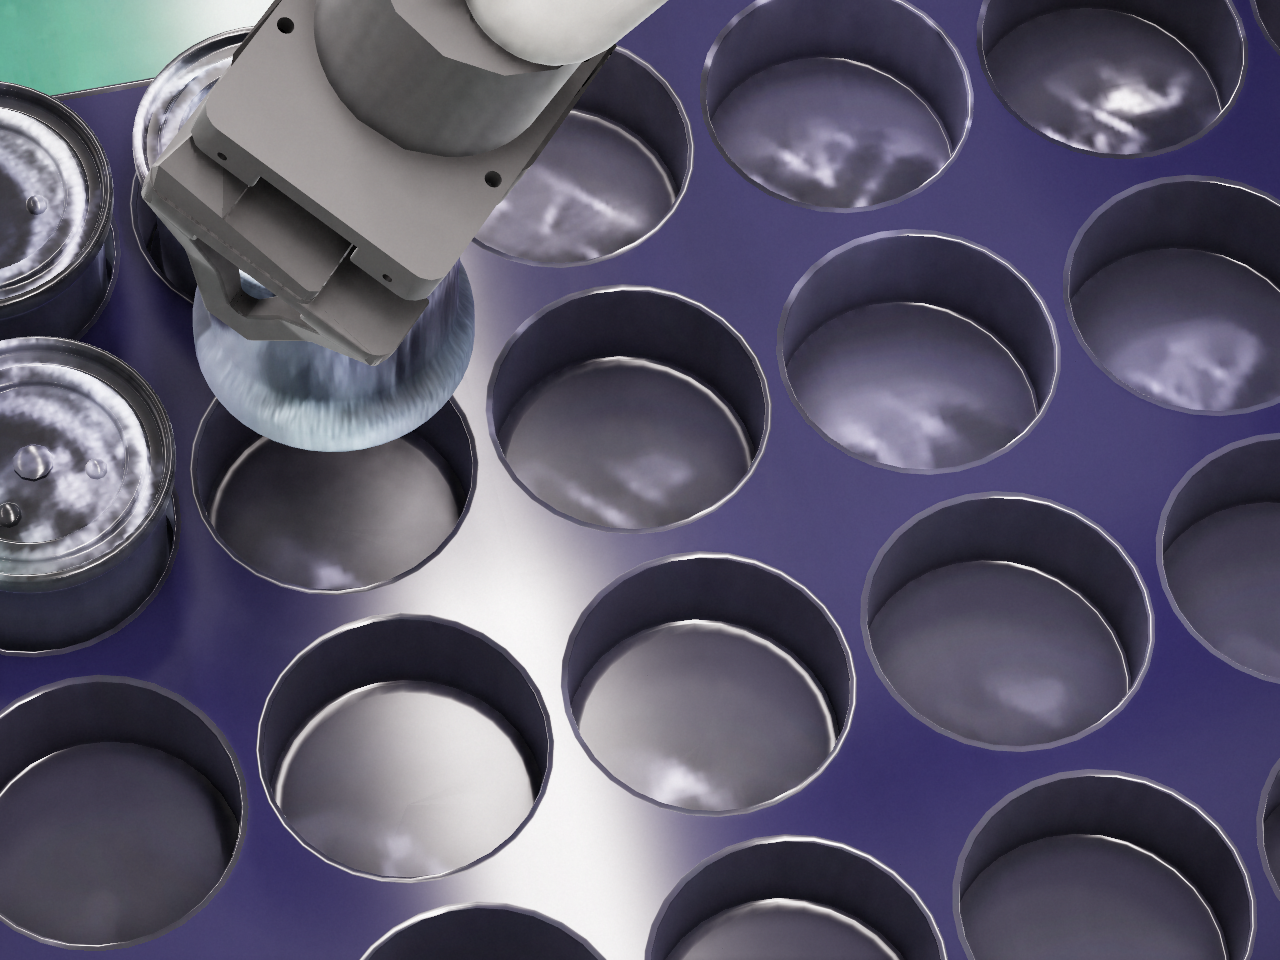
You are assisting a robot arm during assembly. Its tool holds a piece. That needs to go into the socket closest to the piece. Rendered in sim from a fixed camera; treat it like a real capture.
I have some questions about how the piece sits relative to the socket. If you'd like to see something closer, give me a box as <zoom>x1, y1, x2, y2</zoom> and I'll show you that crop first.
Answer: <zoom>30, 220, 580, 770</zoom>
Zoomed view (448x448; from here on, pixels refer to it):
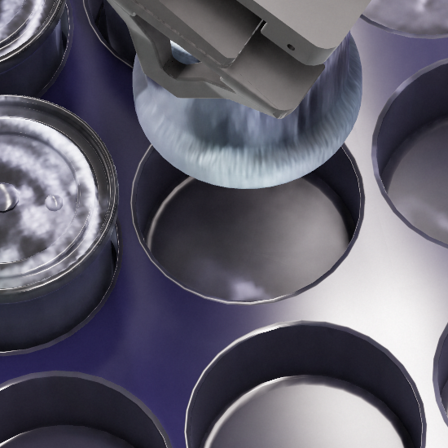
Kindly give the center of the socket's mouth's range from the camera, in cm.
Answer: 121.3 cm
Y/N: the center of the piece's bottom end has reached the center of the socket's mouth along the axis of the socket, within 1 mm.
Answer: no
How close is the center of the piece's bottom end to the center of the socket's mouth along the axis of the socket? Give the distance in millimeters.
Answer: 50.8 mm
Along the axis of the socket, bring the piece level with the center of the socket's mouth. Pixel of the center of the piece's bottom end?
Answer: [252, 176]
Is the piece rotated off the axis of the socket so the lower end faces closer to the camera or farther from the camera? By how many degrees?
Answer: 0 degrees
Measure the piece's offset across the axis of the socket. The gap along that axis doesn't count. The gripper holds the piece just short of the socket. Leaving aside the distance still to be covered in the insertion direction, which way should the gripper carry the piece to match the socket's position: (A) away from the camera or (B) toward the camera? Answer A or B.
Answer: B
